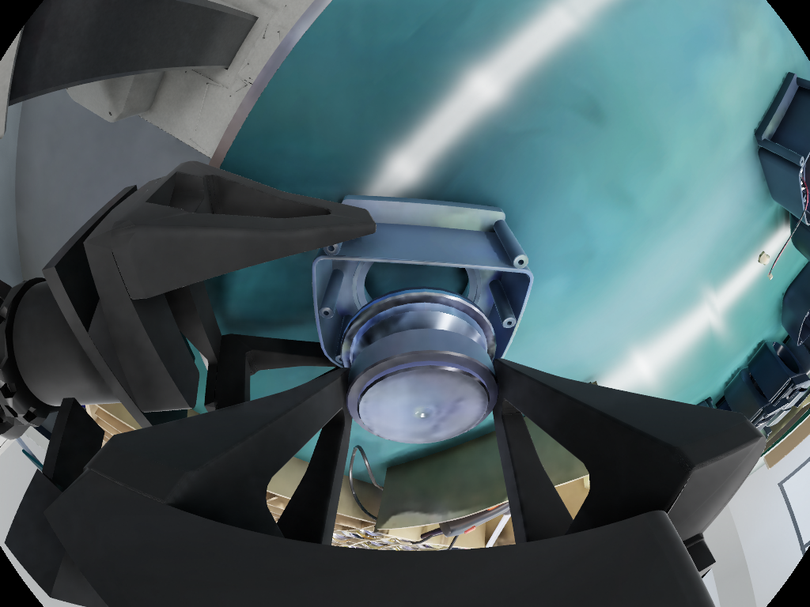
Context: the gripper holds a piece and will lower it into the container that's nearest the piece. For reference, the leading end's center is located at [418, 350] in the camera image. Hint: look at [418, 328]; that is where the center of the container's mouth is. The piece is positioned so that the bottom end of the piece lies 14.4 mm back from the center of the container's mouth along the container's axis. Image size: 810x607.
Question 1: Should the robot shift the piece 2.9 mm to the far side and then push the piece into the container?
Not yet. Tilt the piece's back end 2.1 deg to the far side, pivoting on its leading end. Then make that move, and guide it straight in.

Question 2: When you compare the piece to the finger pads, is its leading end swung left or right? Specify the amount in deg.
3.4 deg left

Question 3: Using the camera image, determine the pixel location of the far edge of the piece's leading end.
[420, 396]

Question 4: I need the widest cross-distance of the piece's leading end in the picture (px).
150

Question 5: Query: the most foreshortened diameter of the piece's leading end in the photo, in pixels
109

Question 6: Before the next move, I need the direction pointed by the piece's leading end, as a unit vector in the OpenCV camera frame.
[-0.03, -0.58, 0.81]

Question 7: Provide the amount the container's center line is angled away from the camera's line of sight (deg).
42.4

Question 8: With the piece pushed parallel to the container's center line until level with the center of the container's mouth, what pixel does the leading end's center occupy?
[417, 322]

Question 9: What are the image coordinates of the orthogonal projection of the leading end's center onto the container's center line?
[420, 355]
